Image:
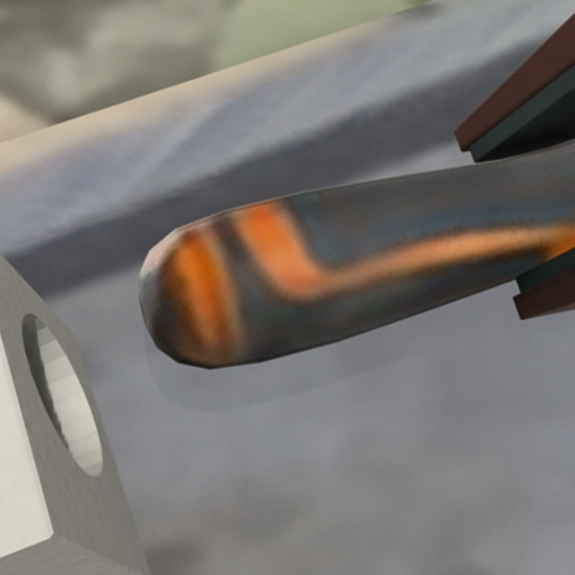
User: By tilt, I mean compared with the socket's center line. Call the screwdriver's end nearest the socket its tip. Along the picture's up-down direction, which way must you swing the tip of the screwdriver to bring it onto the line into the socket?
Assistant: Downward
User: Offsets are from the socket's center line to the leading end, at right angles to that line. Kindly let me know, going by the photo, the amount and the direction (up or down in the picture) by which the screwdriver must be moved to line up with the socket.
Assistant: Down, 8 mm
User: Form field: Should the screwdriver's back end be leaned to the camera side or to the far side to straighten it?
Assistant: The back end should be leaned 11° to the camera side.
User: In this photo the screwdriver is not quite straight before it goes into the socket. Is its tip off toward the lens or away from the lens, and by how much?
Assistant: Toward the lens, 11°
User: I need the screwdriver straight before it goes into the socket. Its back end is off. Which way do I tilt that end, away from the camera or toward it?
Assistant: Toward the camera.
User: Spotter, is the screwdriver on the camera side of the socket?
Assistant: No
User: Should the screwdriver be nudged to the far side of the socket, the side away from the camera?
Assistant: No
